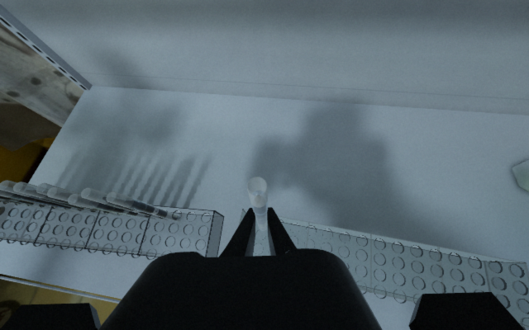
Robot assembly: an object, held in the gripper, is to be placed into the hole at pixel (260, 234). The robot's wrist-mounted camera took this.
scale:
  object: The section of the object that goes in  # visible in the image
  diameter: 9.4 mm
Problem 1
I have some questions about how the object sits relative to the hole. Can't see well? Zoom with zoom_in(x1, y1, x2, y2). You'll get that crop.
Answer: zoom_in(200, 180, 300, 280)
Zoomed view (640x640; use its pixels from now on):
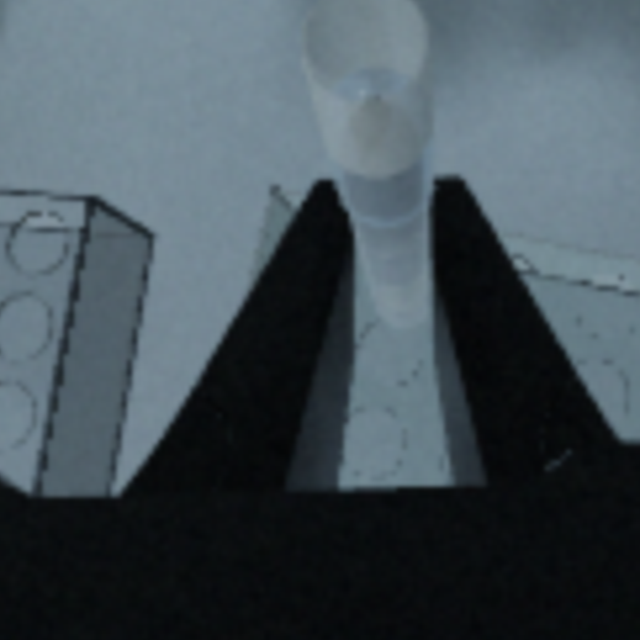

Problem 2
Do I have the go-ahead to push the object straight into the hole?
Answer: No. Tilt the object's rear end 4.1 deg to the left, pivoting on its leading end. Move the object 5.2 mm to the left and 6.2 mm toward the bottom of the picture. Then guide it straight in.

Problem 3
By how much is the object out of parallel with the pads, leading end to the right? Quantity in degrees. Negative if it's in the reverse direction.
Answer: 0.0
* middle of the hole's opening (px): (389, 352)
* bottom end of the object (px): (403, 298)
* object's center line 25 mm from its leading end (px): (399, 273)
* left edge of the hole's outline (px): (357, 352)
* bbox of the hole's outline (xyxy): [358, 318, 421, 385]
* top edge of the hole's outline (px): (389, 318)
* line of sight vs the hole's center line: 7.3 deg
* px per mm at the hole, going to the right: 5.5
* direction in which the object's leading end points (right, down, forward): [0.02, 0.42, 0.91]

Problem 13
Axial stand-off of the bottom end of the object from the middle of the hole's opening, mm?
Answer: Can't tell exactly from nearly end-on: about 10 to 36 mm. A look from the side would settle it.
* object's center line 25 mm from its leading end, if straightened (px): (387, 279)
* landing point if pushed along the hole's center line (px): (418, 316)
